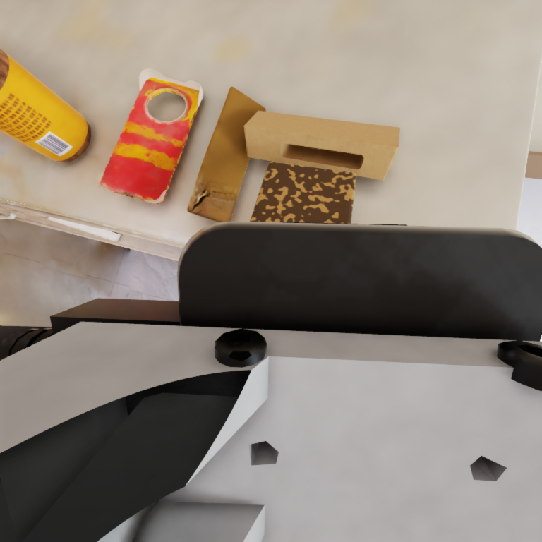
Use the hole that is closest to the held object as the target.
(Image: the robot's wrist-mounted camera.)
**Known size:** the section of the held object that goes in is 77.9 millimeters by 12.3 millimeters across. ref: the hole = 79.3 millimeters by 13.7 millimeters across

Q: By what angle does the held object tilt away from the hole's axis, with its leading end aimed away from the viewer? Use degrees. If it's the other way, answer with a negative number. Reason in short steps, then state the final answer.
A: If it were straight, the held object would be seen about 32° from end-on
It's seen about 43° from end-on
Its tail end leans 43 - 32 = 11° away from the viewer, so its leading end points toward the viewer
So: -11

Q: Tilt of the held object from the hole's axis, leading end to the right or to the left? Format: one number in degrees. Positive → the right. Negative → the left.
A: -9

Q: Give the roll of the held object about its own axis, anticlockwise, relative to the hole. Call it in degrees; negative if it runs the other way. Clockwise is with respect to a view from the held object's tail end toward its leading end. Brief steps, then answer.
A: Across its leading end, its midline runs from (269, 164) to (355, 176)
Matched to the hole, that would run from (269, 166) to (355, 175)
So it's rolled about 3° clockwise
So: -3

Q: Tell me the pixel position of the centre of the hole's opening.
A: (319, 156)

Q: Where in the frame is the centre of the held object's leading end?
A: (311, 170)

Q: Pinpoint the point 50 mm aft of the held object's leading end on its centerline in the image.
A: (301, 216)

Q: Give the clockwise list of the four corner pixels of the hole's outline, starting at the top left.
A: (280, 142), (365, 155), (360, 170), (280, 156)

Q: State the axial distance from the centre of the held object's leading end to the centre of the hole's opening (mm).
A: 26.3 mm

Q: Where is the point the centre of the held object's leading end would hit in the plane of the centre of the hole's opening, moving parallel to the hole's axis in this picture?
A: (318, 155)

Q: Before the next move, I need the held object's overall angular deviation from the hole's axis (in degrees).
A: 14°
